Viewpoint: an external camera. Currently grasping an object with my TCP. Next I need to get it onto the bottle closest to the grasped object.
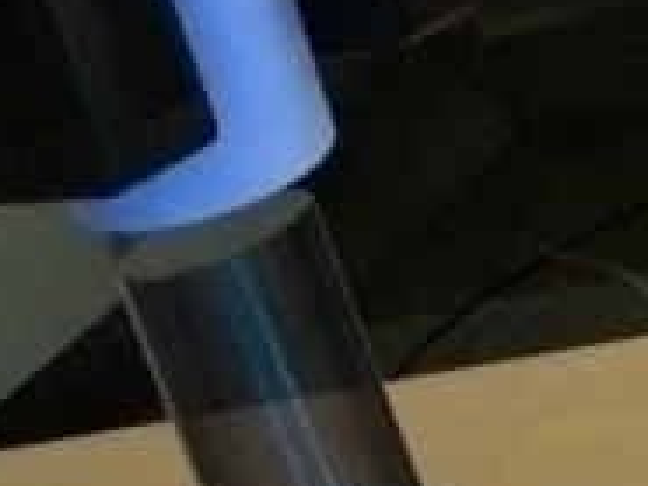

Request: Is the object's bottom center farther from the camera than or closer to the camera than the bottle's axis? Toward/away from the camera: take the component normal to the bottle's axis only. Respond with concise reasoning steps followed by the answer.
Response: Bottom at [205, 172], bottle at [212, 232]
Gap along the axis ≈ 3.4 mm
Pushed straight on, it lands at [223, 221]
Its miss has a component of 6.7 px farther from the camera
Scale that way ≈ 3.93 px/mm
Offset = 6.7 / 3.93 = 1.7 mm
Answer: farther

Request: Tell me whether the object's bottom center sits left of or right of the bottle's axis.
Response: right

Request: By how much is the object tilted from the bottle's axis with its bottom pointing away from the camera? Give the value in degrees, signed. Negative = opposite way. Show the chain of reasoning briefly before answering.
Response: If it were straight, the object would be seen about 76° from end-on
It's seen about 71° from end-on
Its top leans 76 - 71 = 5° closer to the camera, so its bottom points farther from the camera
Answer: 5

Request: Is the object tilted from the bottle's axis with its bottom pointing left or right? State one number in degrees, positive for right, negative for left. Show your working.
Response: Bottom at [205, 172]
10 mm back along its center line: [160, 29]
If it were straight, that would be at [149, 29]
The difference has a component of 10.2 px right
At about 16.22 px/mm, that's 10.2 / 16.22 = 0.6 mm
Its top leans asin(0.6 / 10) = 3° that way, so its bottom points left
Answer: -3
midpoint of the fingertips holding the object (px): [221, 97]
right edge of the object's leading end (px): [334, 130]
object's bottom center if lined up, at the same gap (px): [193, 183]
